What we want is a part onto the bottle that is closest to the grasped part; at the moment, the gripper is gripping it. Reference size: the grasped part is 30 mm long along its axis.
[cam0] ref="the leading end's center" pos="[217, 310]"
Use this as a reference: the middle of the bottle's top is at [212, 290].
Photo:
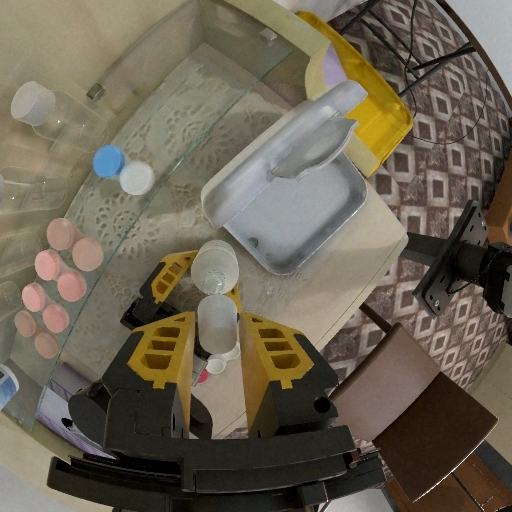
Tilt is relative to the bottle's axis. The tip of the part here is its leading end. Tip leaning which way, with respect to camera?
Toward the camera.

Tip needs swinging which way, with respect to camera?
Away from the camera.

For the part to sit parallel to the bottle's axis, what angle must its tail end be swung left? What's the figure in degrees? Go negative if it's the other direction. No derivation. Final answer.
1

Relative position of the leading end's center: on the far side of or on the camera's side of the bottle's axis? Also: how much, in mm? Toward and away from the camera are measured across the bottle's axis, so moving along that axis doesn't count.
Far side, 4.5 mm

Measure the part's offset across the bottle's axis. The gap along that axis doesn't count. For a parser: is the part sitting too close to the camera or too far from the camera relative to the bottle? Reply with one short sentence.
It is too far from the camera.

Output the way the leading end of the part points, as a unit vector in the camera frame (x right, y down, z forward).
[-0.15, -0.35, 0.92]

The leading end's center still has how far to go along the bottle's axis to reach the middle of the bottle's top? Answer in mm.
26.8 mm

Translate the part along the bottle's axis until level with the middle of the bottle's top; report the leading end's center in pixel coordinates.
[217, 296]

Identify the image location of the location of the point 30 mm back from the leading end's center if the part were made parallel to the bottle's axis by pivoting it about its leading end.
[217, 334]
